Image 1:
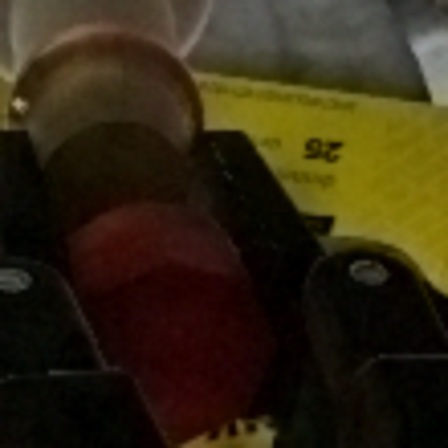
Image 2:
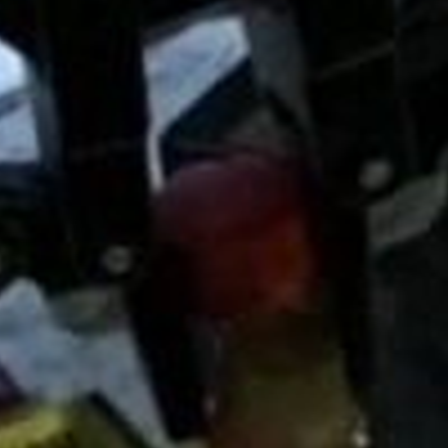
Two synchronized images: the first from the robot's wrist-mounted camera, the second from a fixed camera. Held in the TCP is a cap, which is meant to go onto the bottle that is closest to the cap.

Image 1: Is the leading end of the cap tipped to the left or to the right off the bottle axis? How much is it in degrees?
left, 6.9°

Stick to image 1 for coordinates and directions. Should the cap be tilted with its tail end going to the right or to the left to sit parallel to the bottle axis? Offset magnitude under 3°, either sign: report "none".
left

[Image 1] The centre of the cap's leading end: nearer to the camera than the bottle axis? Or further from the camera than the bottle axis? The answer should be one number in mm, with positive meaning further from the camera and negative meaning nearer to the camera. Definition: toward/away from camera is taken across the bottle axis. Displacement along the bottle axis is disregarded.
+9

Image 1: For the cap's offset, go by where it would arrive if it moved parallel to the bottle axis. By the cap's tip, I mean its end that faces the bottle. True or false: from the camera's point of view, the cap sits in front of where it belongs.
False

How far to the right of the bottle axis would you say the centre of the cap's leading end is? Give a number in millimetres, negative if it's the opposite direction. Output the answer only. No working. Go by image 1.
+2

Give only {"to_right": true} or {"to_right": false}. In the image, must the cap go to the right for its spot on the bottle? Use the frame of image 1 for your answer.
{"to_right": false}
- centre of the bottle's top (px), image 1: [114, 191]
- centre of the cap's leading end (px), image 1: [143, 293]
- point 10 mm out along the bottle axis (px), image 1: [119, 232]
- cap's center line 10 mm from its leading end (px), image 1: [160, 339]
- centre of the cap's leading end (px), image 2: [233, 273]
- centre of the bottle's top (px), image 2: [277, 341]
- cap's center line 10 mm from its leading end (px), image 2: [223, 225]
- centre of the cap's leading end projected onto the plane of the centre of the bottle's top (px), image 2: [235, 317]
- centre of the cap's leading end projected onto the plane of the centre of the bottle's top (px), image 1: [137, 255]
